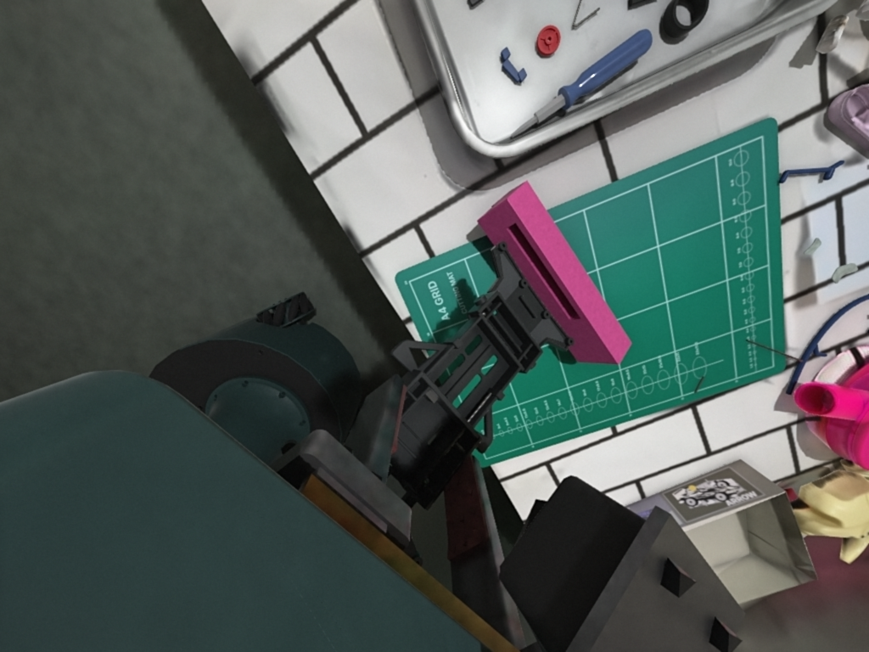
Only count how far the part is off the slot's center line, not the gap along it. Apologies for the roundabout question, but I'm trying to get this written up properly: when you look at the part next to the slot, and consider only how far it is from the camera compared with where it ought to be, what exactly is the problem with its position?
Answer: It's too close to the camera
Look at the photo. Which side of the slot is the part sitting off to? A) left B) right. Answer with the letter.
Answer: B
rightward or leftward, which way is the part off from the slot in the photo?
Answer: rightward
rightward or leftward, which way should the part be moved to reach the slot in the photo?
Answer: leftward
